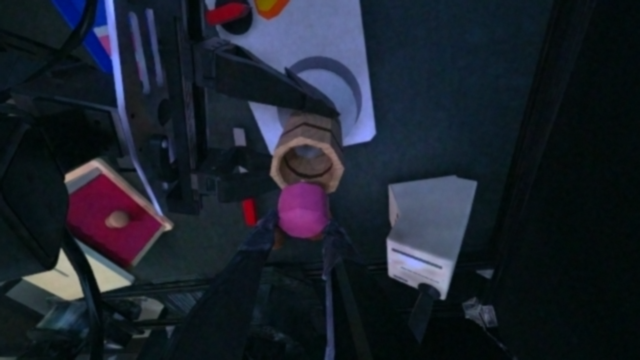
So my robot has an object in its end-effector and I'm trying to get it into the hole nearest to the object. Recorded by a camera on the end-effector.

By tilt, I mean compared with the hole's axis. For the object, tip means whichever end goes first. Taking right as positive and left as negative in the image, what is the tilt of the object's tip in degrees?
-5°

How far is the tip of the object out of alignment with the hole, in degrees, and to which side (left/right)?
5 degrees, left

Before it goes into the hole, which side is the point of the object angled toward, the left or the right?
It's angled toward the left.

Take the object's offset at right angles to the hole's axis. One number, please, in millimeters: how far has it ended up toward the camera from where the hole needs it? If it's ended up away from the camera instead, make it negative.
-9.7 mm

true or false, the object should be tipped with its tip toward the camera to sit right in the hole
false
